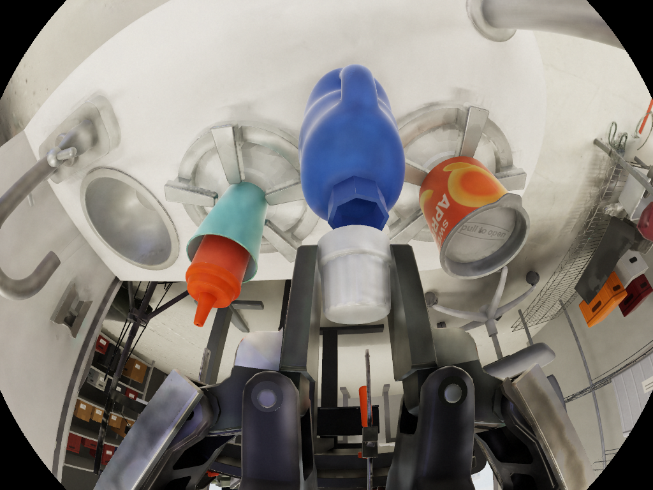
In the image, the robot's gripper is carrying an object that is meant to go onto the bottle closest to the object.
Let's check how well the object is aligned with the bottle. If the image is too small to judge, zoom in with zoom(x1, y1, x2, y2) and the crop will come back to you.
zoom(250, 170, 470, 390)
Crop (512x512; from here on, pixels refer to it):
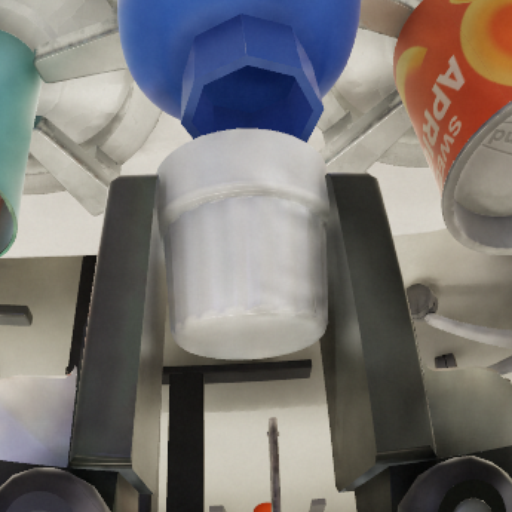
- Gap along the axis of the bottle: 4 mm
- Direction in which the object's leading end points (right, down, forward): [0.01, -0.82, 0.57]
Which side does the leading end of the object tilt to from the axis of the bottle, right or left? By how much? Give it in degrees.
1° right
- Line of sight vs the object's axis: 56°
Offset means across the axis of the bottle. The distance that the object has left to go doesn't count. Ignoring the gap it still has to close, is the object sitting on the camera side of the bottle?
No
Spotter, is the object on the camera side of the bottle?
No
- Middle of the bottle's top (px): (253, 116)
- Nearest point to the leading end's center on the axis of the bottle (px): (255, 133)
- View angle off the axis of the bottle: 39°
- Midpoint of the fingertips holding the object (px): (243, 219)
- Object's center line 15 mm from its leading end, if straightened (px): (247, 267)
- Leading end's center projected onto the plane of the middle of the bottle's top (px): (239, 163)
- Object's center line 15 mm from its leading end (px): (246, 277)
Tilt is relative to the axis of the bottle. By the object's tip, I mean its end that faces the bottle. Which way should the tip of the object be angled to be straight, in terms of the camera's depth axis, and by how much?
Away from the camera, 10°
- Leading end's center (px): (241, 181)
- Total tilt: 10°
